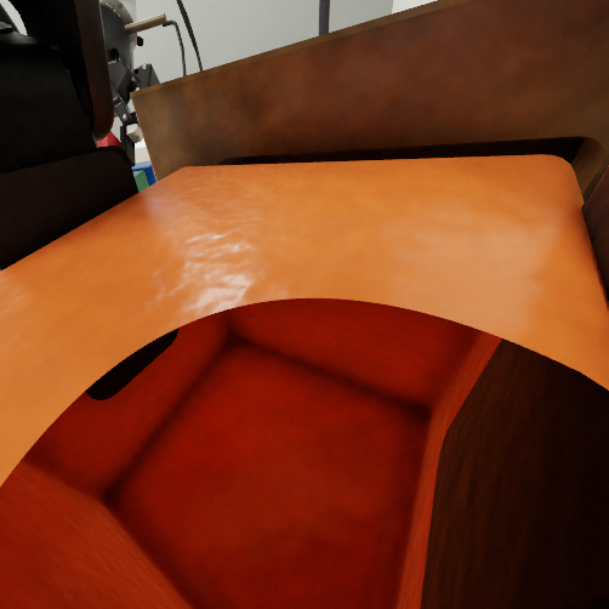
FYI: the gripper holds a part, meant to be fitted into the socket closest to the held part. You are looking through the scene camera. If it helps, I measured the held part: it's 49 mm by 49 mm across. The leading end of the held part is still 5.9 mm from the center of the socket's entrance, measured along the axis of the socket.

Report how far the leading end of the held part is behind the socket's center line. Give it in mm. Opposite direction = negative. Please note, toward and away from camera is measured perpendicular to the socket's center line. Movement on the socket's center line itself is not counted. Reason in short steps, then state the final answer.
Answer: Leading end at (311, 292), socket at (335, 287)
Gap along the axis ≈ 5.9 mm
Pushed straight in, it lands at (322, 276)
Its miss has a component of 3.9 px toward the viewer
Scale that way ≈ 3.92 px/mm
Offset = 3.9 / 3.92 = 1.0 mm
Answer: -1.0
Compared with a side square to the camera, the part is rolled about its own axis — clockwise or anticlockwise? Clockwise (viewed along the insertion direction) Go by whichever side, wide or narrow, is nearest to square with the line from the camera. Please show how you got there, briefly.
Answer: Across its leading end, its midline runs from (214, 270) to (474, 331)
Square to the camera, that would run from (211, 235) to (438, 365)
So it's rolled about 23° anticlockwise
Answer: Anticlockwise
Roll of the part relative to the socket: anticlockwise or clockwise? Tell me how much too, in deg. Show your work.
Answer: Across its leading end, its midline runs from (214, 270) to (474, 331)
Matched to the socket, that would run from (214, 270) to (475, 330)
So it's rolled about 0°
Answer: 0°
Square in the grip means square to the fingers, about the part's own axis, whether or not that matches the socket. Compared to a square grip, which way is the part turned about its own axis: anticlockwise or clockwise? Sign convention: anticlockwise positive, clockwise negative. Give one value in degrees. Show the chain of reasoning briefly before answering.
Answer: Across its leading end, its midline runs from (214, 270) to (474, 331)
Square in the fingers, that would run from (214, 270) to (474, 330)
So it's rolled about 0°
Answer: 0
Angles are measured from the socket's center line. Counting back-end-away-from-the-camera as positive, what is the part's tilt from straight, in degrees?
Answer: 3 degrees
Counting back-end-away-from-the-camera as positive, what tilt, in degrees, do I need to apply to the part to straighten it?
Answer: -3 degrees
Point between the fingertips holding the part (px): (245, 432)
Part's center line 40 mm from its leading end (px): (177, 501)
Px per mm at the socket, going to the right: 5.1
